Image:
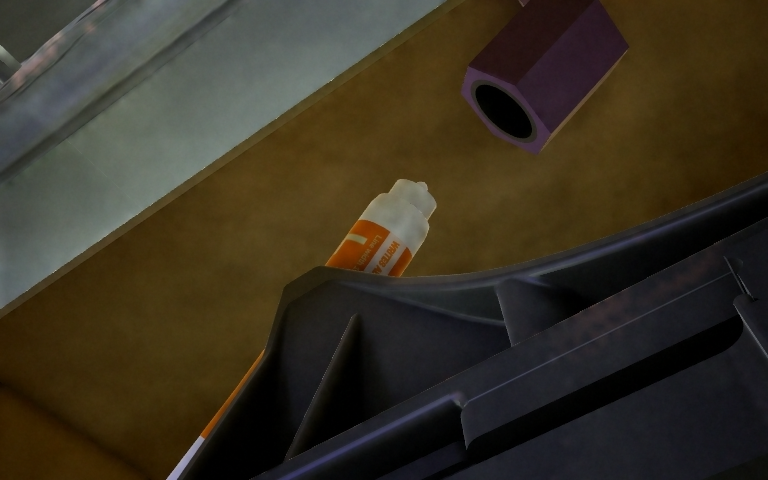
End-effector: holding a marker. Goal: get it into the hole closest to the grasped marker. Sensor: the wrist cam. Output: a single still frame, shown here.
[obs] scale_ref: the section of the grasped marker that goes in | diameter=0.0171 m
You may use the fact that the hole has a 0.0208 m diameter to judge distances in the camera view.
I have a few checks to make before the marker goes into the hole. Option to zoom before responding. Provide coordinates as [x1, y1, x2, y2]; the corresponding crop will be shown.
[300, 0, 700, 400]
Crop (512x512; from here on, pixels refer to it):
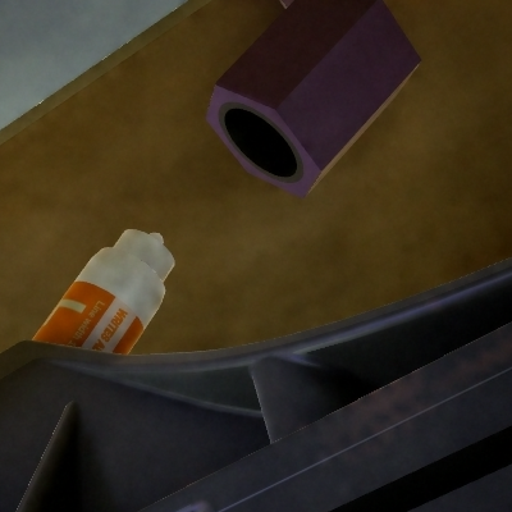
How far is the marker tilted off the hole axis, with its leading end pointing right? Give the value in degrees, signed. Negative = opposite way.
-7
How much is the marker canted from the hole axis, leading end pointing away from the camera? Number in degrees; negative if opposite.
9
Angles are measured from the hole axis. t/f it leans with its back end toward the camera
true
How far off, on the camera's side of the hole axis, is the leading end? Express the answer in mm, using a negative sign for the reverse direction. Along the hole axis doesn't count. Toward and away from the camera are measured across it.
10.9
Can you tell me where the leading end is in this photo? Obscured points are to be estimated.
[159, 234]
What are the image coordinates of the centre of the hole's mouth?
[260, 143]
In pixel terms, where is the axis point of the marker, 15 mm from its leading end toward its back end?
[120, 289]
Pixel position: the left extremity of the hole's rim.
[226, 112]
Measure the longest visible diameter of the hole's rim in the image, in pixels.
92
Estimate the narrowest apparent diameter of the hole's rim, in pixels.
39
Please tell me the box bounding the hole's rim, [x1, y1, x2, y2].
[224, 108, 296, 177]
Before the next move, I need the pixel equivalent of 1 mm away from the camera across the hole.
1.9
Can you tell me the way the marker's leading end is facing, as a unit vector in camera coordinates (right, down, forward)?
[0.54, -0.77, 0.33]
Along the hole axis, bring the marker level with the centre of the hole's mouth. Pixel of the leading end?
[266, 119]
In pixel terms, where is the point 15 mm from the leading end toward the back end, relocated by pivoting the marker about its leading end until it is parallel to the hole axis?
[110, 286]
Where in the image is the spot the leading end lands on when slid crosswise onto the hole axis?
[158, 253]
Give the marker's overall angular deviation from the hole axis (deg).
12
